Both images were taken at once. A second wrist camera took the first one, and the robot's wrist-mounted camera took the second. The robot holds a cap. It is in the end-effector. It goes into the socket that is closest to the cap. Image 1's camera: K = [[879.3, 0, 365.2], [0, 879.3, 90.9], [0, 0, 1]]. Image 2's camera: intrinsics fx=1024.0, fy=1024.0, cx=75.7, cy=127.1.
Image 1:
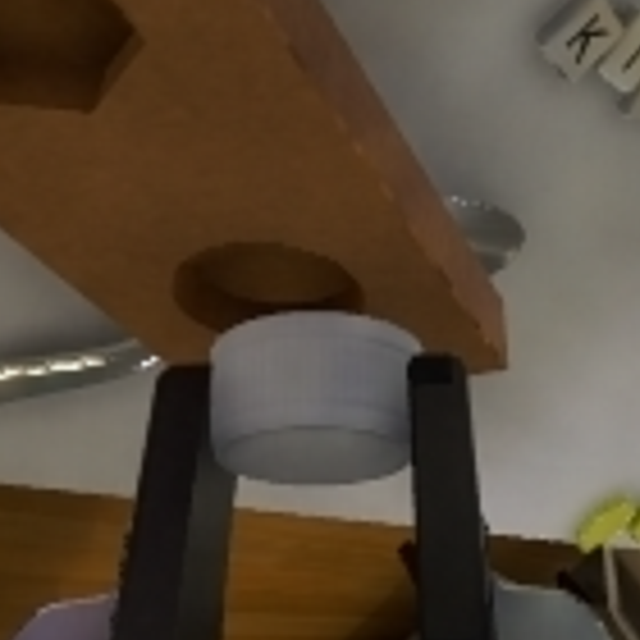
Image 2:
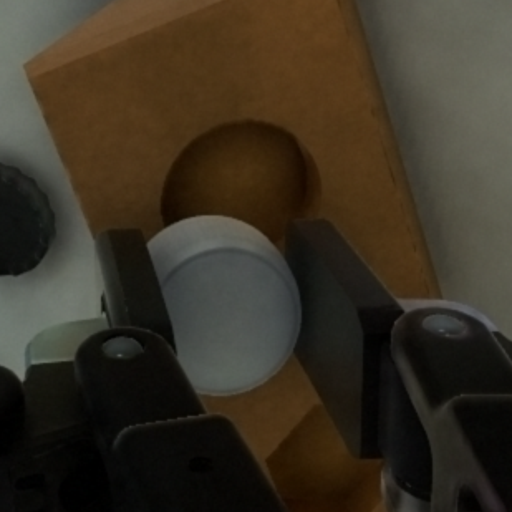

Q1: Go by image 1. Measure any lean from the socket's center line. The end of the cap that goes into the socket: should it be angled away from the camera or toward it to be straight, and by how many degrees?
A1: Away from the camera, 4°
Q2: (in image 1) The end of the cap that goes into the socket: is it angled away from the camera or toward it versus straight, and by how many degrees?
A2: Toward the camera, 4°
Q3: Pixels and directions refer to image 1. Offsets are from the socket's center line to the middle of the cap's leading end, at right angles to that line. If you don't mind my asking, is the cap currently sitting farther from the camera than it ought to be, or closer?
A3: closer
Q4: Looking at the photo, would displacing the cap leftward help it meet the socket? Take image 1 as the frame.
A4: Yes
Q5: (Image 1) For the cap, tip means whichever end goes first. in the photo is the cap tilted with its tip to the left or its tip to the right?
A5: left
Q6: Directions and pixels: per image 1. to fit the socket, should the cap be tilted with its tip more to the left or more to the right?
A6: right
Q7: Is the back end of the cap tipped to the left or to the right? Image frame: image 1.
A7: right
